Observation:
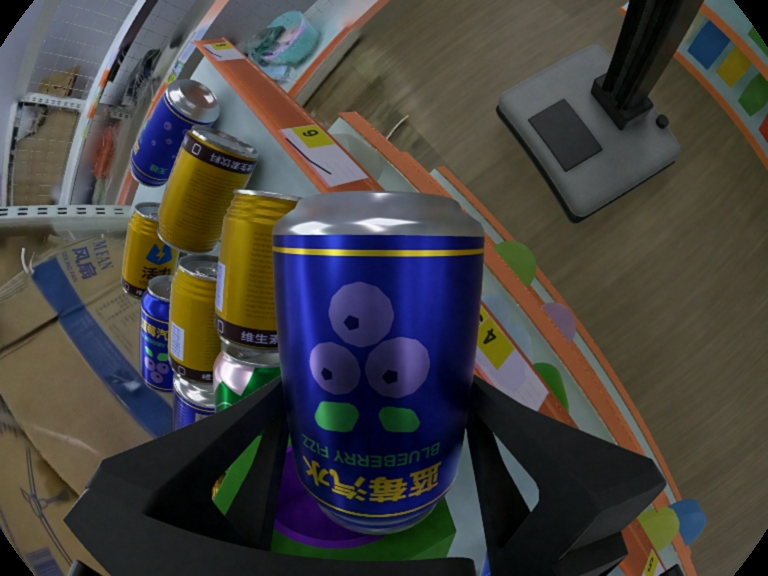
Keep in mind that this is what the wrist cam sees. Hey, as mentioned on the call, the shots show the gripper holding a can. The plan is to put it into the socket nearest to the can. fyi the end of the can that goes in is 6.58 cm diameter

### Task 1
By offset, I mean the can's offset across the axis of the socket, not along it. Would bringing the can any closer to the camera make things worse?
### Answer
Yes

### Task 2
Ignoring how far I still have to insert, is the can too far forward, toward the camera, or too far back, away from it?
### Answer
It's too far forward.

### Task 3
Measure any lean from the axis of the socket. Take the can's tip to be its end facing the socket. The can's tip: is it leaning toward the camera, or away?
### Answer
away

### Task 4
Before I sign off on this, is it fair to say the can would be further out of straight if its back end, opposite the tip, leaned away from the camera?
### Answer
No

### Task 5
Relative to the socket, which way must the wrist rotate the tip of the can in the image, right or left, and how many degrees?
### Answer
Left, 4 degrees

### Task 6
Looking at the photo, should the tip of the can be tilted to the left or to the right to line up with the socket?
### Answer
To the left.

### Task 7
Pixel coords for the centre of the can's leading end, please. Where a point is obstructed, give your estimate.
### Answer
(377, 486)

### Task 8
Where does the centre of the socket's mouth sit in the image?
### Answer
(332, 485)

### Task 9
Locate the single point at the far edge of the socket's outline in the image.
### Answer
(338, 444)

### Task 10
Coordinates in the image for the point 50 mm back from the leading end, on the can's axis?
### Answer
(377, 392)

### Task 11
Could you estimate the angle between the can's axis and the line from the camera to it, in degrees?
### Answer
43°

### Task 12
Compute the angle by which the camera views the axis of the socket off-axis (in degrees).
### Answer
45°

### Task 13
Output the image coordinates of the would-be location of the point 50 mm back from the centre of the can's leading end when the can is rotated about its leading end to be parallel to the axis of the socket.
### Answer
(387, 390)

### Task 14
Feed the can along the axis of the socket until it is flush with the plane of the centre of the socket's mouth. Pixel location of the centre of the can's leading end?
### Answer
(375, 496)

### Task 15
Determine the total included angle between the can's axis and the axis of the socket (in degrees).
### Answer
5°
